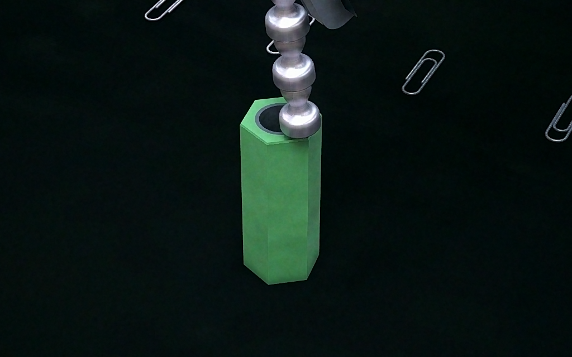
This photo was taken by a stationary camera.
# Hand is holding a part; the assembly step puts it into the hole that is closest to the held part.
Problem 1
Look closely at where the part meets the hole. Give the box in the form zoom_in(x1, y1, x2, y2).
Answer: zoom_in(230, 0, 420, 190)
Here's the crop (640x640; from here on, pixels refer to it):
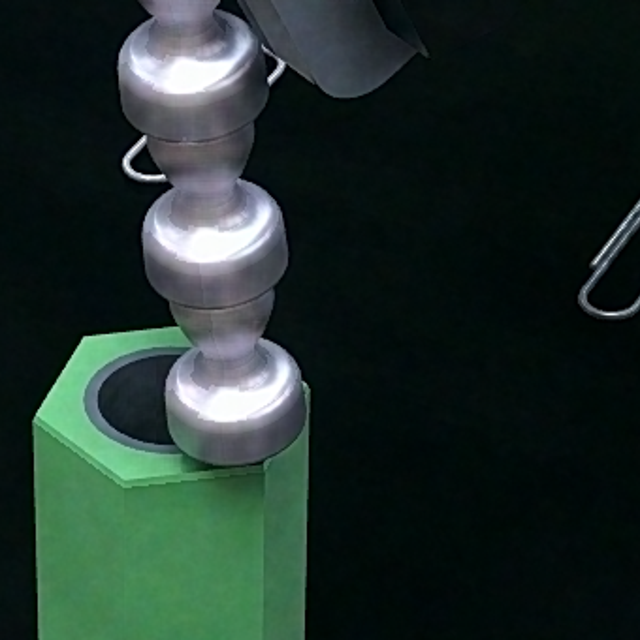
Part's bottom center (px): (237, 421)
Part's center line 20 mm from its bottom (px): (211, 223)
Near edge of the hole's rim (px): (171, 445)
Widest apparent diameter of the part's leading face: 139 px
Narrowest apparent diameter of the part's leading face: 92 px
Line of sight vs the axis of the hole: 53°
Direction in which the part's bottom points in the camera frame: [0.10, 0.71, 0.69]
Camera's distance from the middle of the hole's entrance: 36.7 cm
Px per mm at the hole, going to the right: 12.8
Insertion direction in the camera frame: [0.00, 0.77, 0.64]
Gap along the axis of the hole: 2.5 mm
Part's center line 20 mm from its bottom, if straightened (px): (239, 209)
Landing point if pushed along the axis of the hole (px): (237, 447)

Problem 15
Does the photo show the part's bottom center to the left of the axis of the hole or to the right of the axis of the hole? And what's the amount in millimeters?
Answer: Right, 5.1 mm

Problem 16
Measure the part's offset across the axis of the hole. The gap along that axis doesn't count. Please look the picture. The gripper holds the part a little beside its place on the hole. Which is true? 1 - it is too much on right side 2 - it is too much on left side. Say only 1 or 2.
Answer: 1

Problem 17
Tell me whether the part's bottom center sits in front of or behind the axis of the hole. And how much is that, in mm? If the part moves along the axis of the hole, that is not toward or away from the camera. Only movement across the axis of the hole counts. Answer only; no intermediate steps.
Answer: In front, 6.1 mm

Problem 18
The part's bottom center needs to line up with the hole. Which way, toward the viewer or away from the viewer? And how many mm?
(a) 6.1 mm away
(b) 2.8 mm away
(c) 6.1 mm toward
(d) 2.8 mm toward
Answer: a

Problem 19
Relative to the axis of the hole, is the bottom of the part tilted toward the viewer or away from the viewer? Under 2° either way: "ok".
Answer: Away

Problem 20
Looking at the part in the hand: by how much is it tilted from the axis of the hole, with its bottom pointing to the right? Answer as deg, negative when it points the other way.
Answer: 6
